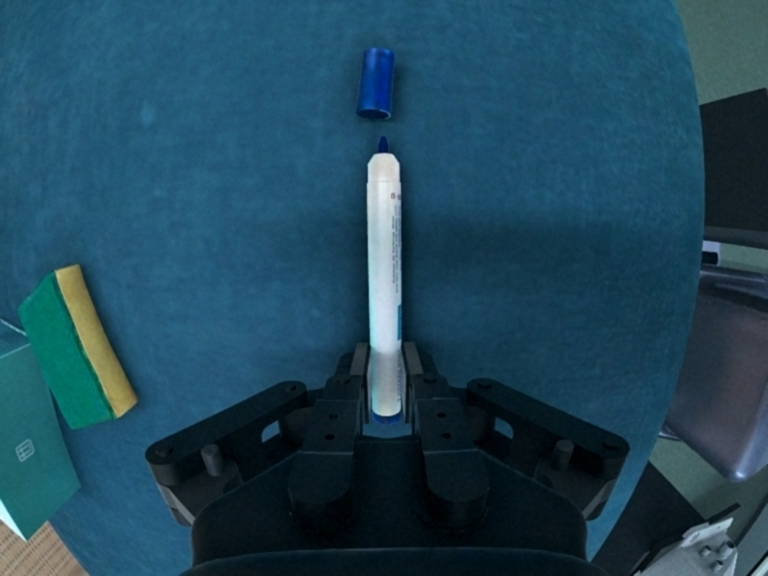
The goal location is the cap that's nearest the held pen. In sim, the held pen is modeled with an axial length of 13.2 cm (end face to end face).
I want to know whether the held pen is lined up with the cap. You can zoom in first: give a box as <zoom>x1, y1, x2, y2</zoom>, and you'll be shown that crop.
<zoom>310, 70, 440, 200</zoom>
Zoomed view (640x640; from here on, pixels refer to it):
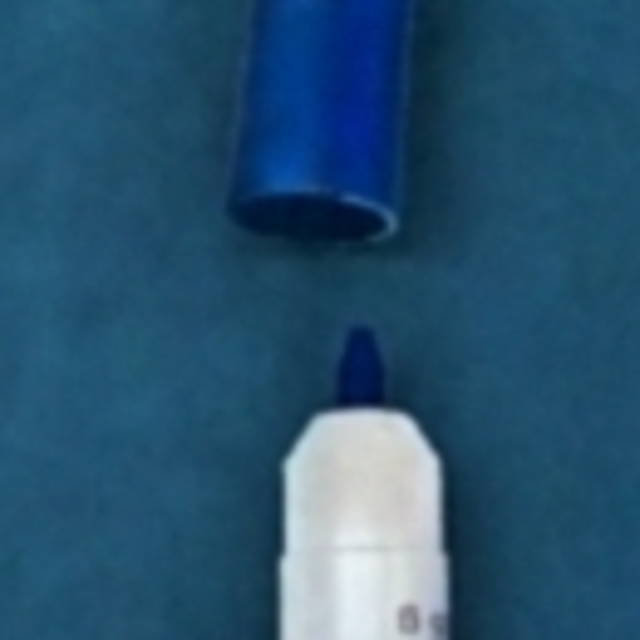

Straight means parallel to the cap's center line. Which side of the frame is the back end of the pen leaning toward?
Right

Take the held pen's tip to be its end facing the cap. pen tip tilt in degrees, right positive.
-5

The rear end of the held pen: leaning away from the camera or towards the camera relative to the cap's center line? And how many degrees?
Away, 1°

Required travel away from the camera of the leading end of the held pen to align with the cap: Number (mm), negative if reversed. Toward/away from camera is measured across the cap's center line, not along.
0.7
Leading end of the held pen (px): (360, 329)
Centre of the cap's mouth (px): (310, 219)
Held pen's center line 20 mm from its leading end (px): (363, 555)
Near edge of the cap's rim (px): (311, 195)
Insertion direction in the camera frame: [0.08, -0.98, -0.19]
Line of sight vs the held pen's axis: 77°
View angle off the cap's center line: 72°
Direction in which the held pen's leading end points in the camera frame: [-0.01, -0.98, -0.21]
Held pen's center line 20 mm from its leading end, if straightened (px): (341, 553)
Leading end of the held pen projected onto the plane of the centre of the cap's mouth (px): (370, 222)
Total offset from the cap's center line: 5.2 mm
